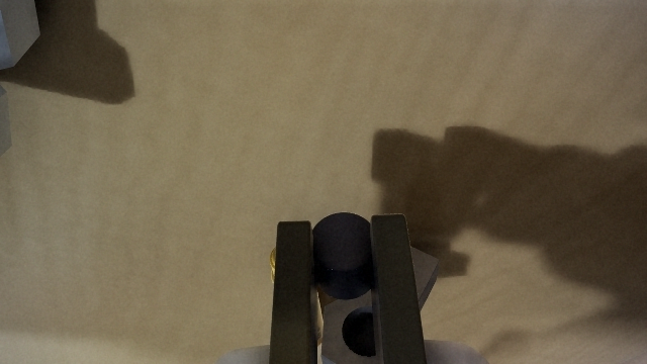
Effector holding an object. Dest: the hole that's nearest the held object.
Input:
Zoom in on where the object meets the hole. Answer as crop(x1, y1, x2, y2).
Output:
crop(240, 144, 460, 364)
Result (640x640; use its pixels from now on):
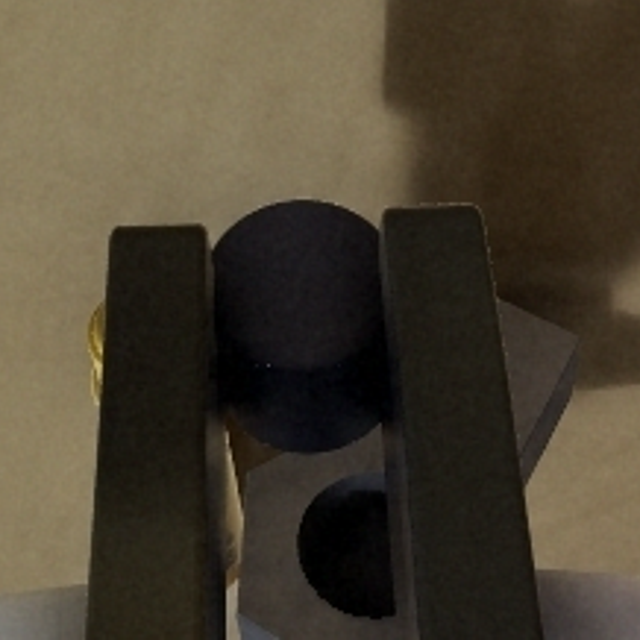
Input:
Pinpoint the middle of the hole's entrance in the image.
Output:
(372, 542)
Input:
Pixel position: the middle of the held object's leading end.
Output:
(307, 367)
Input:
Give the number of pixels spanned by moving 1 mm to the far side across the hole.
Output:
8.7
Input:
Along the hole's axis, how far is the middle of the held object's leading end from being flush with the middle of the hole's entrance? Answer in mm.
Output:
41.8 mm
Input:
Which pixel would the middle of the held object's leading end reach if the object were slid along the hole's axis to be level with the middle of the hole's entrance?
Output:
(327, 574)
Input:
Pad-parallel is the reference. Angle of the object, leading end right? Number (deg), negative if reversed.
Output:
+1
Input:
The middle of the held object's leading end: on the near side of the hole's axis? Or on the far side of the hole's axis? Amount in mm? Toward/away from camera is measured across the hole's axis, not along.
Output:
3.4 mm to the near side
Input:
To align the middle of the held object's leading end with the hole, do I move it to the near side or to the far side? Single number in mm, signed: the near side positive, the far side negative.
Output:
-3.4
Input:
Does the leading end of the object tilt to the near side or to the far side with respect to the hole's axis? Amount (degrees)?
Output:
5° to the far side
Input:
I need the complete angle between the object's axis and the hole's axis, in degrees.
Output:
5
